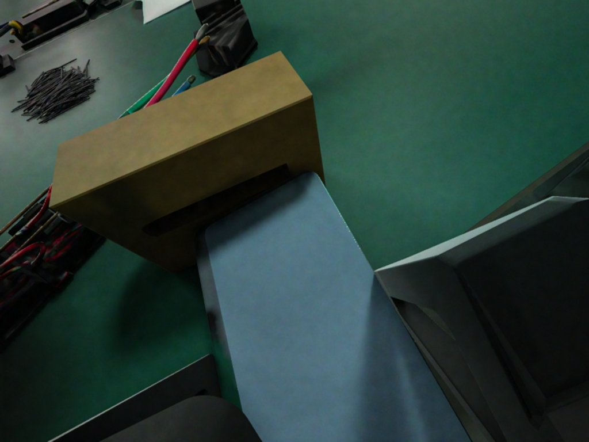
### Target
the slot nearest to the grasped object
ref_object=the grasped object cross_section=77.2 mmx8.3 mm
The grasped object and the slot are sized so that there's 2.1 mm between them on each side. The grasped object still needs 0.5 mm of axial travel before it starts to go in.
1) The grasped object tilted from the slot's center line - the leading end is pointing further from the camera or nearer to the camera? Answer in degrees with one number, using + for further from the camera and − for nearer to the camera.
+1

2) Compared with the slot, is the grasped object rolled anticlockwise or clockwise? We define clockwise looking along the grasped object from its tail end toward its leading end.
Anticlockwise

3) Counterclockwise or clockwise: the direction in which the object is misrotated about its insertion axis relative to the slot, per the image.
counterclockwise

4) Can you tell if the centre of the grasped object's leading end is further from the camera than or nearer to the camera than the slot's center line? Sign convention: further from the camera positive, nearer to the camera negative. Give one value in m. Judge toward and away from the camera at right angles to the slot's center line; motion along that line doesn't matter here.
+0.0077

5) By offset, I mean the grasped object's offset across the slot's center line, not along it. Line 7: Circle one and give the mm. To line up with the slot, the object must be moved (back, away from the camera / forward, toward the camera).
Forward, toward the camera, 7.7 mm
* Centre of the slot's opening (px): [218, 201]
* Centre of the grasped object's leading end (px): [251, 201]
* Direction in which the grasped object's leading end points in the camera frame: [-0.35, -0.77, 0.53]
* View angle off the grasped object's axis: 51 deg
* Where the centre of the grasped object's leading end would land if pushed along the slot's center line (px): [251, 200]
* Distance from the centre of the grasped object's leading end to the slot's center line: 0.0186 m
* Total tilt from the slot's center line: 1 deg
